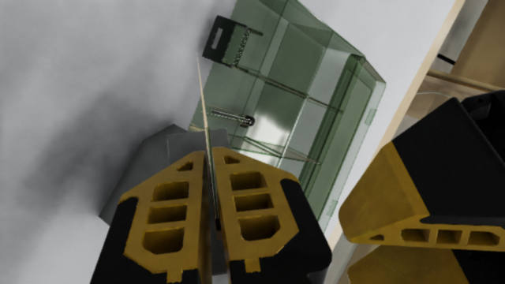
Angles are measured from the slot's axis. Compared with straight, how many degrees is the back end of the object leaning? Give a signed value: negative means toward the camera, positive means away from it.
+11°

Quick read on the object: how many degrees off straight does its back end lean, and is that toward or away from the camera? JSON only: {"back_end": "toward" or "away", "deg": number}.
{"back_end": "away", "deg": 11}

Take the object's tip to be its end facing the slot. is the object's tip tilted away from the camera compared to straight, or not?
no
